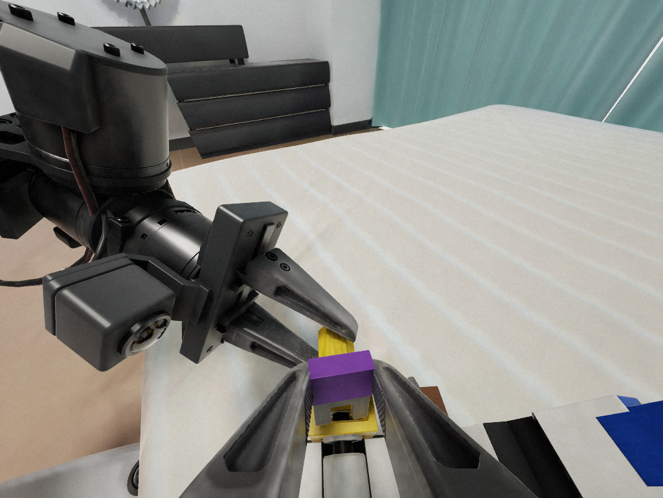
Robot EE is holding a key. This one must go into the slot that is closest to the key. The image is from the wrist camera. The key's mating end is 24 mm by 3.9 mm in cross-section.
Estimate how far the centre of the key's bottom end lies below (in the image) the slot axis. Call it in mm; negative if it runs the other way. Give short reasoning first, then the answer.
Leading end at (341, 419), slot at (341, 413)
Gap along the axis ≈ 0.8 mm
Pushed straight in, it lands at (341, 419)
Its miss has a component of 5.9 px toward the bottom of the picture
Scale that way ≈ 2.65 px/mm
Offset = 5.9 / 2.65 = 2.2 mm
So: +2.2
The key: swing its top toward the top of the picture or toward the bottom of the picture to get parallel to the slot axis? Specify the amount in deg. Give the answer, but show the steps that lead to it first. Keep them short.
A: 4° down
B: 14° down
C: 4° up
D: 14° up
Leading end at (341, 419)
30 mm back along its center line: (341, 382)
If it were straight, that would be at (342, 404)
The difference has a component of 22.1 px toward the top of the picture
At about 3.05 px/mm, that's 22.1 / 3.05 = 7.2 mm
Its top leans asin(7.2 / 30) = 14° that way, so its leading end points toward the bottom of the picture
So: B
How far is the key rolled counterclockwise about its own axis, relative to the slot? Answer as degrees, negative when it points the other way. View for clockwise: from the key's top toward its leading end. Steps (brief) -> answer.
Across its leading end, its midline runs from (317, 423) to (364, 415)
Matched to the slot, that would run from (317, 421) to (365, 417)
So it's rolled about 6° counterclockwise
So: +6
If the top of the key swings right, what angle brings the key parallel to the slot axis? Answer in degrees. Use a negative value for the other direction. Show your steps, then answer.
Leading end at (341, 419)
30 mm back along its center line: (341, 382)
If it were straight, that would be at (342, 404)
The difference has a component of 0.3 px left
At about 2.6 px/mm, that's 0.3 / 2.6 = 0.1 mm
Its top leans asin(0.1 / 30) = 0° that way
So: 0
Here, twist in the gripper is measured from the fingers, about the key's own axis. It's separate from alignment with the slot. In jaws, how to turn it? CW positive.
+8°
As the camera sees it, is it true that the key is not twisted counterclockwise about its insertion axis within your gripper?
No
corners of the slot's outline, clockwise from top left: (315, 407), (366, 403), (368, 420), (315, 424)
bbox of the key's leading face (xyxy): [316, 411, 365, 427]
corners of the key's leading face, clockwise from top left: (316, 420), (363, 411), (365, 418), (317, 427)
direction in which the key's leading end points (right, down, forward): [0.02, 0.87, 0.49]
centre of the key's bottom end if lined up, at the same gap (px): (341, 413)
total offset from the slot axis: 2.2 mm
